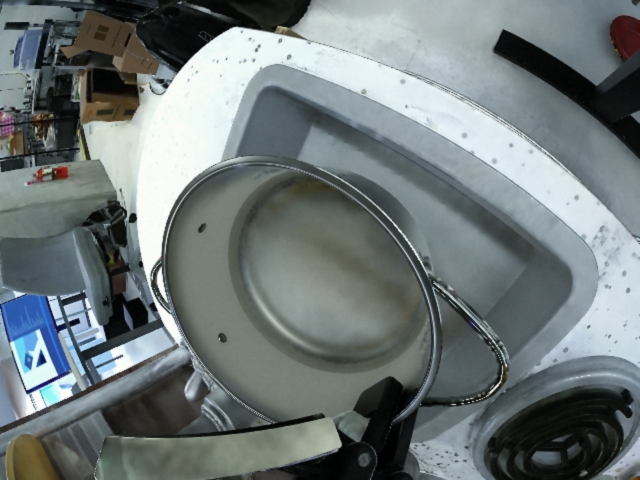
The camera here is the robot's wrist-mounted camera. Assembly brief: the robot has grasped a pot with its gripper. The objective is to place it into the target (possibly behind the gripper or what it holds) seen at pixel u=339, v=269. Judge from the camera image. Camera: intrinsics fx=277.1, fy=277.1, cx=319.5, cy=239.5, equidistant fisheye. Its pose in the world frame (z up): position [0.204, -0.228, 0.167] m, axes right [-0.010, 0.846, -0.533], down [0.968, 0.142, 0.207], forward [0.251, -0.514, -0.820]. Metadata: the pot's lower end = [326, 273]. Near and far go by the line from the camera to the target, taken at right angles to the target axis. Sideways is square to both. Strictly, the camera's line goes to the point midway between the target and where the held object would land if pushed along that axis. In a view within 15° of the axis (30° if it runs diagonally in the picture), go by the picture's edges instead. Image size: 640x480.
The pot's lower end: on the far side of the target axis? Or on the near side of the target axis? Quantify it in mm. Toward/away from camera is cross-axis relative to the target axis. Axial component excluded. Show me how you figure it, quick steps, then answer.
Leading end at [326, 273], target at [339, 269]
Gap along the axis ≈ 12.3 mm
Pushed straight in, it lands at [337, 267]
Its miss has a component of 1.1 px to the far side
Scale that way ≈ 1.39 px/mm
Offset = 1.1 / 1.39 = 0.8 mm
Final answer: far side, 0.8 mm
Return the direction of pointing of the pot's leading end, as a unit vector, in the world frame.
[-0.04, -0.14, -0.99]
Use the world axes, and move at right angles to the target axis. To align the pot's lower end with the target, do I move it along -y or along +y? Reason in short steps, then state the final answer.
Move toward the bottom of the picture ≈ 1.6 mm, along [0.78, 0.62, 0.00]
Move to the far side ≈ -0.8 mm, along [0.62, -0.78, 0.00]
y: 1.6 × 0.62 + -0.8 × -0.78 = 1.6 mm
Final answer: +y
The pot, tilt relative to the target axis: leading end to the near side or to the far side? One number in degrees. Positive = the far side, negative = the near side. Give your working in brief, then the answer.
Leading end at [326, 273]
50 mm back along its center line: [279, 316]
If it were straight, that would be at [266, 308]
The difference has a component of 6.4 px to the near side
At about 1.5 px/mm, that's 6.4 / 1.5 = 4.3 mm
Its back end leans asin(4.3 / 50) = 5° that way, so its leading end points to the far side
Final answer: +5
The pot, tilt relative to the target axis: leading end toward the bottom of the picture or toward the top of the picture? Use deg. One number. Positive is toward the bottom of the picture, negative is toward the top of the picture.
-7
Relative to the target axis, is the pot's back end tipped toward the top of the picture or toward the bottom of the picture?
down
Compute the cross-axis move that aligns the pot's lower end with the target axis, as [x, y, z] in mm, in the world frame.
[0.8, 1.6, 0.0]
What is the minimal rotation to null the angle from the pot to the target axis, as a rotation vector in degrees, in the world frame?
[8, -2, 0]
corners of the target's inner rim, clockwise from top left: [261, 79], [583, 281], [405, 435], [206, 256]
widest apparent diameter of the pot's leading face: 181 px
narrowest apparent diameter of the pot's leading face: 156 px
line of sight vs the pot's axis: 32°
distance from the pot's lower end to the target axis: 1.8 mm
